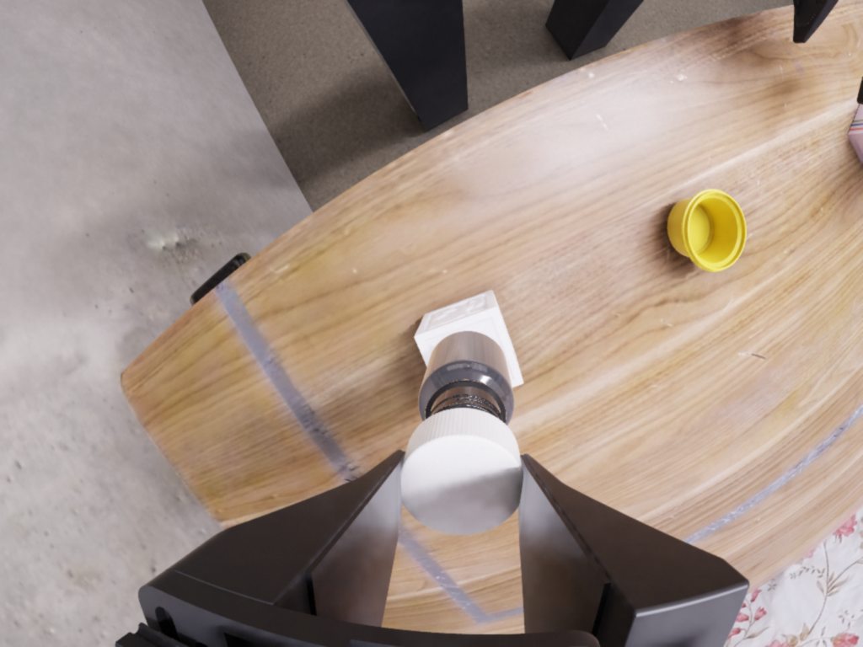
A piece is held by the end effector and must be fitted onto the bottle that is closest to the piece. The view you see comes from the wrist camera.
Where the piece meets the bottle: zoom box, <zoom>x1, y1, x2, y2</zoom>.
<zoom>290, 280, 560, 550</zoom>
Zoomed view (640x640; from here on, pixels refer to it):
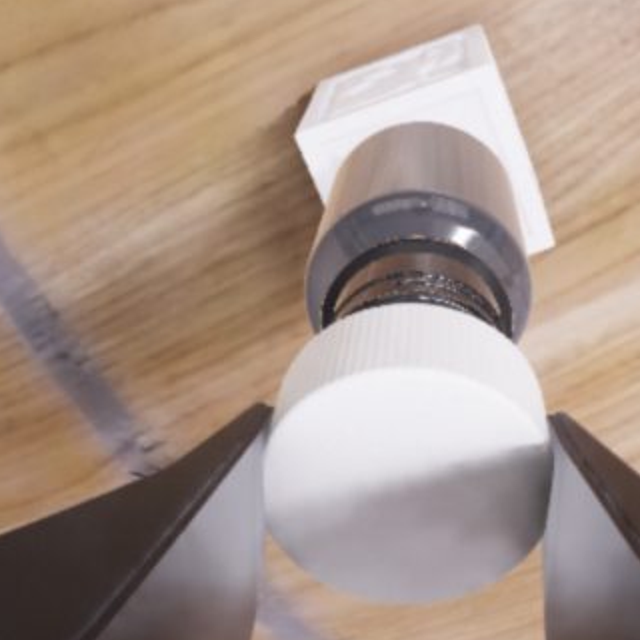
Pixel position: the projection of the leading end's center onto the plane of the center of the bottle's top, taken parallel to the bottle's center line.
[415, 319]
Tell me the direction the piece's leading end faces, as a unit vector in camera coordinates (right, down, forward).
[0.10, -0.20, 0.97]
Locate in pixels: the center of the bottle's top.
[414, 377]
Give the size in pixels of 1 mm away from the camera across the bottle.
4.7
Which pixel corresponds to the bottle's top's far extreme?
[409, 451]
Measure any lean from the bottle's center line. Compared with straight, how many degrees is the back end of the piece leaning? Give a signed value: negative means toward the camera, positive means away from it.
-4°
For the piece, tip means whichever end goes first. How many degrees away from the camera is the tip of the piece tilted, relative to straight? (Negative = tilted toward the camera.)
4°
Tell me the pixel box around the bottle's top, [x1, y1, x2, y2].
[318, 293, 509, 451]
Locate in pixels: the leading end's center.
[409, 422]
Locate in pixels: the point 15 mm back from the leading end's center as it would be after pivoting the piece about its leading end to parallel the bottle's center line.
[405, 490]
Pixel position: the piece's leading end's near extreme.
[416, 302]
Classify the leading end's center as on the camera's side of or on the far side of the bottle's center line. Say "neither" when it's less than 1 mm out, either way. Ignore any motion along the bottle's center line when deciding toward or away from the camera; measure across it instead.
Camera's side
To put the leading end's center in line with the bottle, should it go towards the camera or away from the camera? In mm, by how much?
Away, 12 mm
